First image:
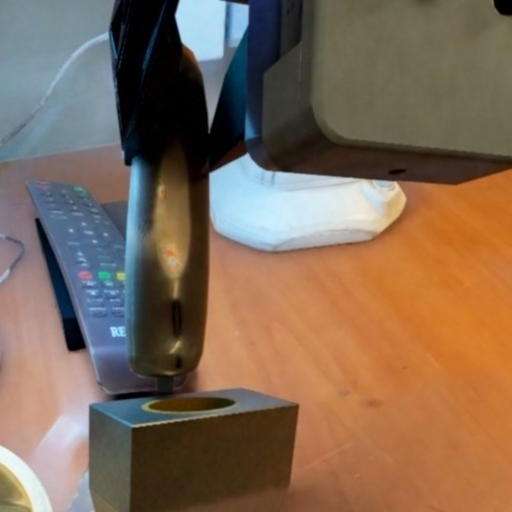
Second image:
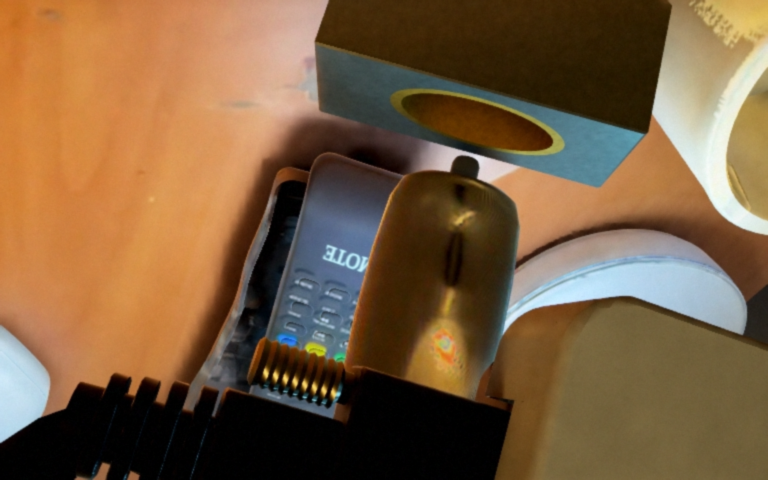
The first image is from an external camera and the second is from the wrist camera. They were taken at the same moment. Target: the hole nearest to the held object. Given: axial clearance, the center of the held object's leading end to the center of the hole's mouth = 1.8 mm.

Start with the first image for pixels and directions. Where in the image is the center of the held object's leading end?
(164, 390)
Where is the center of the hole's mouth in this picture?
(192, 404)
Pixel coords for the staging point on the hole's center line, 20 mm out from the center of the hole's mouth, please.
(196, 353)
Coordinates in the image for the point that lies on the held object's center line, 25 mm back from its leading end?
(166, 330)
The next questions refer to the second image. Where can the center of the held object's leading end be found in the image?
(466, 161)
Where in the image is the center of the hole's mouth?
(476, 123)
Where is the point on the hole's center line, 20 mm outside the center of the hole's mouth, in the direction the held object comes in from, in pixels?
(457, 196)
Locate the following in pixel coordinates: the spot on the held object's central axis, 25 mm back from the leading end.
(446, 246)
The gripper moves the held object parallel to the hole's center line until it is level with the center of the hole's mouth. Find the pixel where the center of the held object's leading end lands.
(468, 155)
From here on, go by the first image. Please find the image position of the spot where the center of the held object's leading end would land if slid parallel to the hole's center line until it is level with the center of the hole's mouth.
(164, 394)
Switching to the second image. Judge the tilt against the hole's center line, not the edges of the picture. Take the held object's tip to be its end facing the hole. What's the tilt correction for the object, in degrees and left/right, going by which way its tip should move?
1.6° right
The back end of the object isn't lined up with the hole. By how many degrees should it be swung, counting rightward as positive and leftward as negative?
-1.6°
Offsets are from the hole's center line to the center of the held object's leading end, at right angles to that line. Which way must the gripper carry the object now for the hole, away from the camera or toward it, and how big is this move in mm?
Toward the camera, 19 mm.
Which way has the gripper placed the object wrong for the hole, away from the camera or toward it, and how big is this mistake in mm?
Away from the camera, 19 mm.
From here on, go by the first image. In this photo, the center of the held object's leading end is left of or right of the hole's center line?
left
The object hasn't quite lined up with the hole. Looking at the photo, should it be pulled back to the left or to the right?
It should be pulled back to the right.
